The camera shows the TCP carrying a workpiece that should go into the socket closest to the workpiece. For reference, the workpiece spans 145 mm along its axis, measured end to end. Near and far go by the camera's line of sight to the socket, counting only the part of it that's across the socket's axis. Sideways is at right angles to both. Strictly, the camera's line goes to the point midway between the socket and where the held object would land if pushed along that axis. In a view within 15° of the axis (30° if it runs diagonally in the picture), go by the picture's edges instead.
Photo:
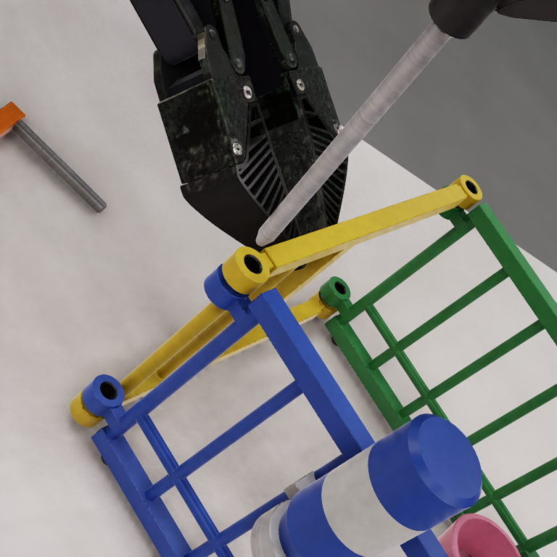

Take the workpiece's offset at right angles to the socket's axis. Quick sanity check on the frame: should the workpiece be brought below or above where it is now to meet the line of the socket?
Below
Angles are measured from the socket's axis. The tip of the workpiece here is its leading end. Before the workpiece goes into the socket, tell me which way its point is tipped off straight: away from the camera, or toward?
Away
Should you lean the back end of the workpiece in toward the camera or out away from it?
away
